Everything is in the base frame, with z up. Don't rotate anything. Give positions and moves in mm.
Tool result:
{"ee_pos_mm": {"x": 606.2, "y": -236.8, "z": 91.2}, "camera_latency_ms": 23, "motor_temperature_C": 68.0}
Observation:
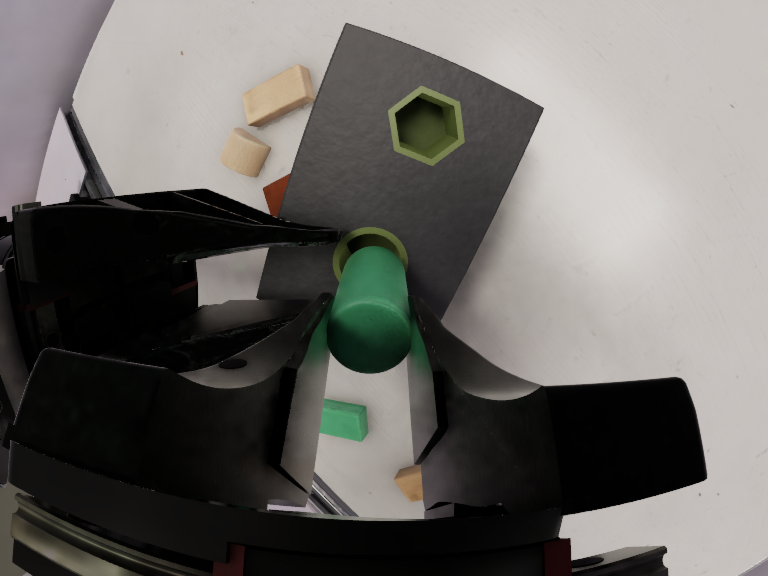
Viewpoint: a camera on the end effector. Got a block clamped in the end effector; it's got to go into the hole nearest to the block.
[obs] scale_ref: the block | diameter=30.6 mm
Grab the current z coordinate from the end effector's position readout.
91.2
